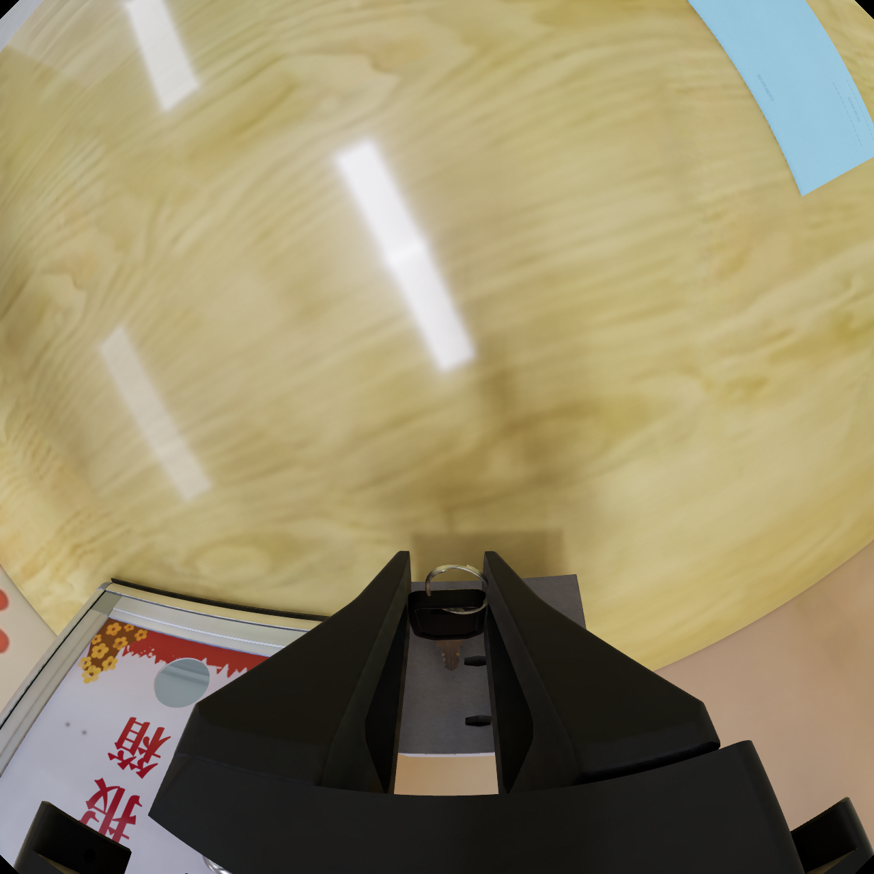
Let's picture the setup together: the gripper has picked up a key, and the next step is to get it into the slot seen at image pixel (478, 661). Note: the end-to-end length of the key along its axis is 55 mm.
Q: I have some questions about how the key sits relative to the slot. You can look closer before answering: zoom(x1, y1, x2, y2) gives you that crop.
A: zoom(380, 590, 520, 730)
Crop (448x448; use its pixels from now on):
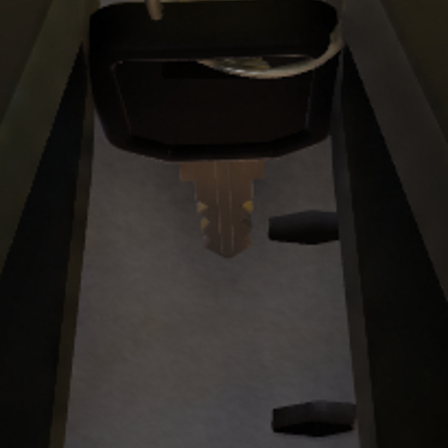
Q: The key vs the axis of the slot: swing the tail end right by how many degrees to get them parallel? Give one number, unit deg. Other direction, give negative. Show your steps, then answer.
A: Leading end at (228, 253)
30 mm back along its center line: (218, 110)
If it were straight, that would be at (221, 172)
The difference has a component of 3.1 px left
At about 11.6 px/mm, that's 3.1 / 11.6 = 0.3 mm
Its tail end leans asin(0.3 / 30) = 1° that way, so its leading end points right
Answer: 1
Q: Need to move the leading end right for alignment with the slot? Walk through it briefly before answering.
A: Leading end at (228, 253), slot at (312, 227)
Gap along the axis ≈ 7.1 mm
Pushed straight in, it lands at (229, 268)
Its miss has a component of 84.4 px left
Scale that way ≈ 9.09 px/mm
Offset = 84.4 / 9.09 = 9.3 mm
Answer: Yes
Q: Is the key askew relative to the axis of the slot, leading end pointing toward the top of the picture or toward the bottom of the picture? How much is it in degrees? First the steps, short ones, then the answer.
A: Leading end at (228, 253)
30 mm back along its center line: (218, 110)
If it were straight, that would be at (221, 172)
The difference has a component of 65.1 px toward the top of the picture
At about 10.58 px/mm, that's 65.1 / 10.58 = 6.2 mm
Its tail end leans asin(6.2 / 30) = 12° that way, so its leading end points toward the bottom of the picture
Answer: Down, 12°
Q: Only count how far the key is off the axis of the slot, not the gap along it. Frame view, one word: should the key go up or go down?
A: up
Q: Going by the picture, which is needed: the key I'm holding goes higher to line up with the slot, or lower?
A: higher
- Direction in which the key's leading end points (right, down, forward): [0.06, 0.84, 0.54]
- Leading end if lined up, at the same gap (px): (315, 211)
